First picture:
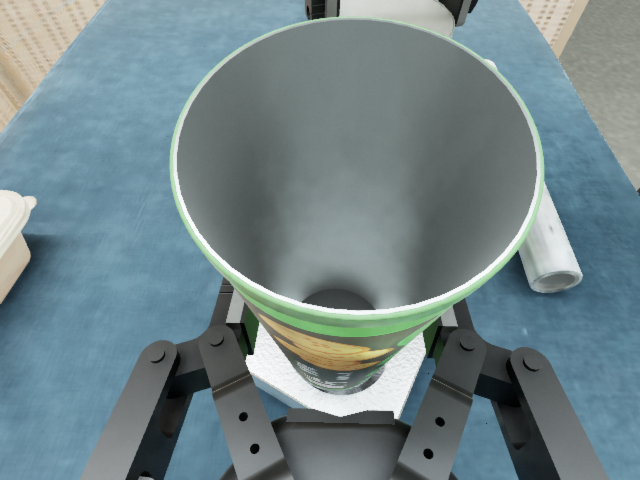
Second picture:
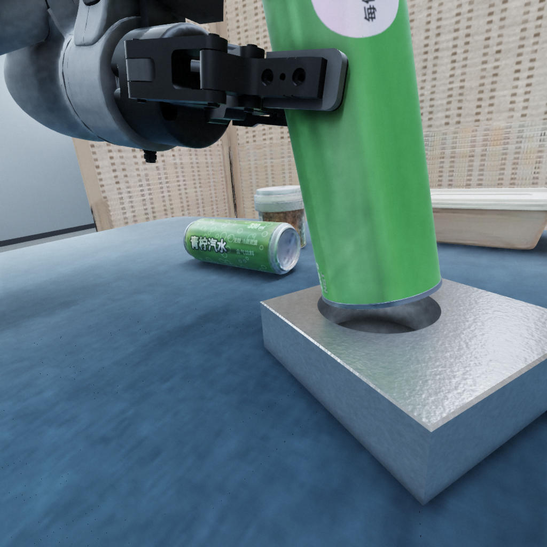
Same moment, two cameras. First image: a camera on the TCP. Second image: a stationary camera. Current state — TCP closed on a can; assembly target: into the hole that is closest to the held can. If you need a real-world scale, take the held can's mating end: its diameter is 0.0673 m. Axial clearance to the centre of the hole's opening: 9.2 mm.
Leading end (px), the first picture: [335, 337]
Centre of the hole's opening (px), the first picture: [340, 342]
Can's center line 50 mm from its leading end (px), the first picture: [336, 320]
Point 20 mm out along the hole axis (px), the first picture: [341, 331]
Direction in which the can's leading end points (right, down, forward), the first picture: [0.02, 0.42, 0.91]
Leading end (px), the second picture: [378, 287]
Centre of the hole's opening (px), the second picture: [375, 304]
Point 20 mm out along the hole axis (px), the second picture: [376, 272]
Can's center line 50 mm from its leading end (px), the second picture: [364, 203]
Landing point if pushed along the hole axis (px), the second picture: [378, 301]
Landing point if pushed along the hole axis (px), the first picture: [334, 342]
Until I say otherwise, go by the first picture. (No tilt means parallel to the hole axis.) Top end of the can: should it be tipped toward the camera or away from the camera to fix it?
away
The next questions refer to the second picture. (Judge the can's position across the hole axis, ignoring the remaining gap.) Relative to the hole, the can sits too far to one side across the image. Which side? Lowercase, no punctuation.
right
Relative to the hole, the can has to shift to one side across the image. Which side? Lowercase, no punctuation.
left
